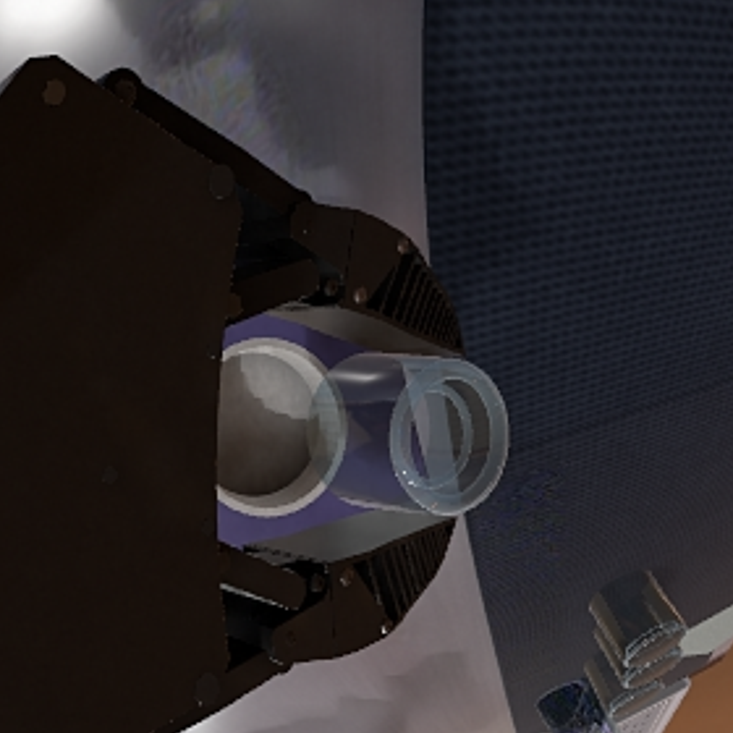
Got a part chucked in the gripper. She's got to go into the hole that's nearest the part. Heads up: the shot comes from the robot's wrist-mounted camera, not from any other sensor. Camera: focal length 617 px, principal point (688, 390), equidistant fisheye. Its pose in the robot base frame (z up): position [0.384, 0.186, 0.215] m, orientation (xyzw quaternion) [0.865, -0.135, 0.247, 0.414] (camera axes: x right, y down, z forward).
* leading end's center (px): (372, 429)
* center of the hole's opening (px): (267, 427)
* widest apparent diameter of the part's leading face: 154 px
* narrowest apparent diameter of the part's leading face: 122 px
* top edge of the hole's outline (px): (280, 348)
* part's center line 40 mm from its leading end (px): (450, 437)
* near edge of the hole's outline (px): (193, 414)
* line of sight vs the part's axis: 34°
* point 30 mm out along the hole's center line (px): (287, 432)
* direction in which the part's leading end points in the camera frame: [-0.89, -0.01, 0.45]

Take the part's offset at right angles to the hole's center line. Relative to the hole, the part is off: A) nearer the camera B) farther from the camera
B

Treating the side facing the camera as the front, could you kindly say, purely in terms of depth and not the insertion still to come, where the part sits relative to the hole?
Behind it

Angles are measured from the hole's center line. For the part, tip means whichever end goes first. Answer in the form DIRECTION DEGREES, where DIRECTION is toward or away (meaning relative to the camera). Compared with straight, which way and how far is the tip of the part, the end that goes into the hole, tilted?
toward 13

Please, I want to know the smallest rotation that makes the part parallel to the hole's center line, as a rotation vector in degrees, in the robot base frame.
[-7, -7, 9]

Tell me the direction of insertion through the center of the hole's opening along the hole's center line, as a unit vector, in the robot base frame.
[-0.45, -0.49, -0.75]

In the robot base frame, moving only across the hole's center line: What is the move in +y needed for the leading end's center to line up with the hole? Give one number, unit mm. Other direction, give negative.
+22

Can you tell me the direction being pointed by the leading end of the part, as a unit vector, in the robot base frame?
[-0.61, -0.32, -0.73]

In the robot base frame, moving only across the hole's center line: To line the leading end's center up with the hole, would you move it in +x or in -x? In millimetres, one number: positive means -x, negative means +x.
+26
